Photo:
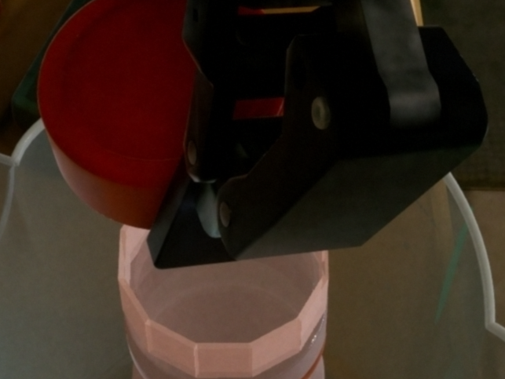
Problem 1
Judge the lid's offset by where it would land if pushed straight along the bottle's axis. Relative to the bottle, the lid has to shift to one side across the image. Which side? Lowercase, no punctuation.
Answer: right
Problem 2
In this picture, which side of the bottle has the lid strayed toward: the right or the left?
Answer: It has strayed toward the left.
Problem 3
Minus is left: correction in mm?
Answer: 9.0 mm
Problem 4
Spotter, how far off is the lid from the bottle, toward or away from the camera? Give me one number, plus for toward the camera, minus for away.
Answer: -20.4 mm
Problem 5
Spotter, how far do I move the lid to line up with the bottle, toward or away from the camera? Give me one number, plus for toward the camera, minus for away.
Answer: +20.4 mm
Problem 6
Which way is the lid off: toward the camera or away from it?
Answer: Away from the camera, 20.4 mm.
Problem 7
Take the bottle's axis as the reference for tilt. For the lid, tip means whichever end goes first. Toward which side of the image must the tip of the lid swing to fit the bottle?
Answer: Left
